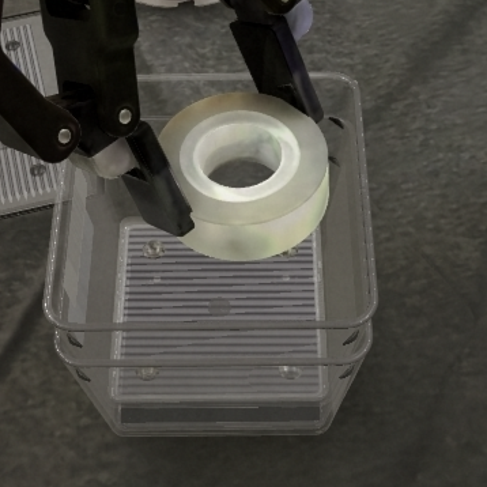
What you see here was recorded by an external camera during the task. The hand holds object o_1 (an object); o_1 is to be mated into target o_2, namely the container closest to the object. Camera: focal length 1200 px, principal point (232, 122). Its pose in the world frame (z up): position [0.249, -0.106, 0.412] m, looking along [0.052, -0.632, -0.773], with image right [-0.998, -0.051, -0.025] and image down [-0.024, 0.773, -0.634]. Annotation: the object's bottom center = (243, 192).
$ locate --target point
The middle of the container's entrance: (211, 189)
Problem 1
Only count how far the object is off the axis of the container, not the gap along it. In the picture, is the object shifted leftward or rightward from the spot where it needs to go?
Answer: It's shifted rightward.

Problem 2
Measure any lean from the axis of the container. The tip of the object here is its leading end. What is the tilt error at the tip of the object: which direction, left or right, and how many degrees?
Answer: Right, 2°

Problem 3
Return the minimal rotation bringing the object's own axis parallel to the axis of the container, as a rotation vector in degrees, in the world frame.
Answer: [-2, -2, 0]

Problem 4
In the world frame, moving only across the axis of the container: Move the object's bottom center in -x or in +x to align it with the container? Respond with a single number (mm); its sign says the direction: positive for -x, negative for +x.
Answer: -10.3

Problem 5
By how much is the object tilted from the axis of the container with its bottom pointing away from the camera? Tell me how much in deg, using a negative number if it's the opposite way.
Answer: -3

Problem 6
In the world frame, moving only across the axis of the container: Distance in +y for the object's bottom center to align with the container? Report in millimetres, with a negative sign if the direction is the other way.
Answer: -2.3

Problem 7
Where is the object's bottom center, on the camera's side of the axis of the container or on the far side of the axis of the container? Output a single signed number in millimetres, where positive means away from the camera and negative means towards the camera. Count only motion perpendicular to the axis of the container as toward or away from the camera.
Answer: -3.2

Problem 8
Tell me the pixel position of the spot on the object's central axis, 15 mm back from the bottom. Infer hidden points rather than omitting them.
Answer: (240, 162)

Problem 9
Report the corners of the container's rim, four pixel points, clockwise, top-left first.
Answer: (75, 79), (352, 74), (373, 319), (47, 323)

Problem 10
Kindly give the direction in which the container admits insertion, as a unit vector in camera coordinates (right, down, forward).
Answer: [0.03, 0.63, 0.77]

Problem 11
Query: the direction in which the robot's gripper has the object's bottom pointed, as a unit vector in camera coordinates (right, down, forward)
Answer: [0.06, 0.67, 0.74]

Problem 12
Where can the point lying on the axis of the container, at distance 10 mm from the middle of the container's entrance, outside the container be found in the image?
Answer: (210, 170)

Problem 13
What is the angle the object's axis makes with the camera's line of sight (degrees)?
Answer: 39°

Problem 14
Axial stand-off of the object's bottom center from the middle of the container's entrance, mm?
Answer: 2.1 mm

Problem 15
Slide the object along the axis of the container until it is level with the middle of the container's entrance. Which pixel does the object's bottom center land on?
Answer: (243, 196)

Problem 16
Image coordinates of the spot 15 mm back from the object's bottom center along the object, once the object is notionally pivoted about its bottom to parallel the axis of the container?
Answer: (242, 163)
